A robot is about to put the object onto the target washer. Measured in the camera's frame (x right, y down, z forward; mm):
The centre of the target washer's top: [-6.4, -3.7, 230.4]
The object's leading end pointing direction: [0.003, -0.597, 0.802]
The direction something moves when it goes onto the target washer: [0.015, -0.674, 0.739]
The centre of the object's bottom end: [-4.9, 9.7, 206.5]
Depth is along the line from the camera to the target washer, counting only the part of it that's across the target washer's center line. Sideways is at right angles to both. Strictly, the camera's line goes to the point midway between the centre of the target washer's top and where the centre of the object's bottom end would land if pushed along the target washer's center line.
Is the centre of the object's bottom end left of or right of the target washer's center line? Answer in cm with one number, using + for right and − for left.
+0.2
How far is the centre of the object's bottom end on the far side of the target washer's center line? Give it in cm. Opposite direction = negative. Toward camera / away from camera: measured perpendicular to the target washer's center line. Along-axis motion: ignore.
-0.6
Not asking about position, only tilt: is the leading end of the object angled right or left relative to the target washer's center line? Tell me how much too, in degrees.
0°
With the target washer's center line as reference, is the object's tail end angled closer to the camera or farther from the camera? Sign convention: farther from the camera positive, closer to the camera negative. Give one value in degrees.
-6
